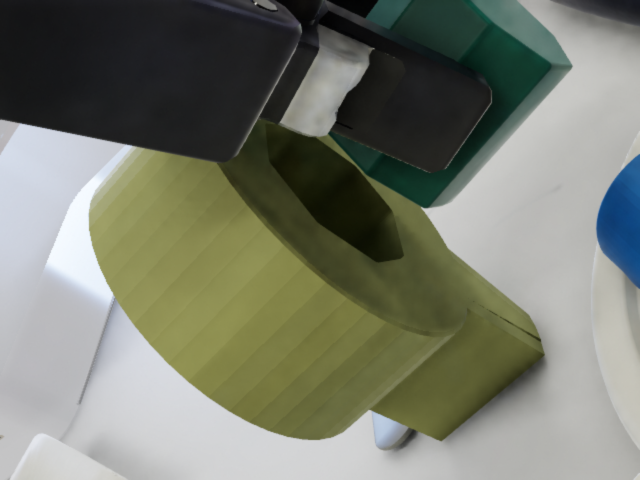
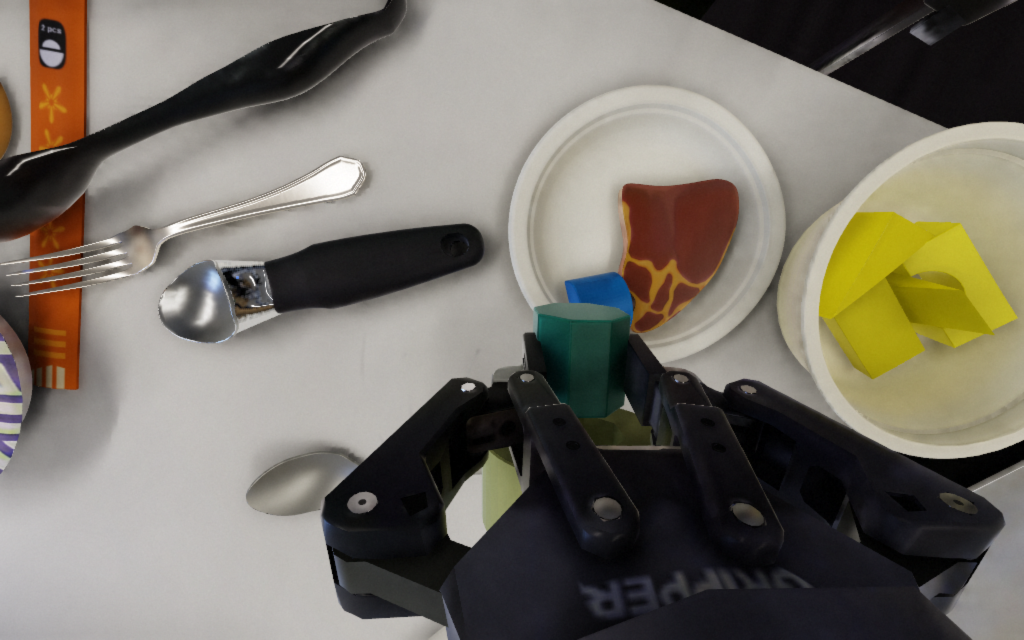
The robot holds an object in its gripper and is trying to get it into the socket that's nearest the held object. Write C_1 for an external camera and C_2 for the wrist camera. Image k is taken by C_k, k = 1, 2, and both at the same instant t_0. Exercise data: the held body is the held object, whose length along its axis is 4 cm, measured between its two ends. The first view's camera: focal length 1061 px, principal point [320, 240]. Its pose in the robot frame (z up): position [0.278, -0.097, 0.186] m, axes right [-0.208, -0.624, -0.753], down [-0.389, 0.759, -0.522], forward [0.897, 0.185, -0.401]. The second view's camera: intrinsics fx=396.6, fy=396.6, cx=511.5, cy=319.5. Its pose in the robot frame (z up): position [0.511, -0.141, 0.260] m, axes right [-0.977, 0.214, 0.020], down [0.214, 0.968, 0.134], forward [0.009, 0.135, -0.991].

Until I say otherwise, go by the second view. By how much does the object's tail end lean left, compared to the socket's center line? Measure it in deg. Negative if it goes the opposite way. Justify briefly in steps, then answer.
Leading end at [576, 399]
30 mm back along its center line: [579, 333]
If it were straight, that would be at [578, 332]
The difference has a component of 1.4 px right
At about 2.38 px/mm, that's 1.4 / 2.38 = 0.6 mm
Its tail end leans asin(0.6 / 30) = 1° that way, so its leading end points left
Answer: -1

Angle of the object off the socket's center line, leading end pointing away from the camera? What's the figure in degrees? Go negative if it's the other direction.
5
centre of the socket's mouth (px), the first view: [337, 191]
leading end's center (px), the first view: [382, 149]
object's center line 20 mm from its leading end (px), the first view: [440, 80]
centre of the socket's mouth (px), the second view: [574, 431]
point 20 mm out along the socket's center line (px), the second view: [575, 387]
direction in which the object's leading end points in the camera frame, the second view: [-0.01, 0.97, 0.22]
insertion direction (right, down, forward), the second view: [-0.01, 0.99, 0.13]
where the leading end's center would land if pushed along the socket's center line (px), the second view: [575, 430]
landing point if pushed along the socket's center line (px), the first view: [339, 193]

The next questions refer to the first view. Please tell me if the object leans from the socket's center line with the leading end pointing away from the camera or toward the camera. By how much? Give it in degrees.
2° away
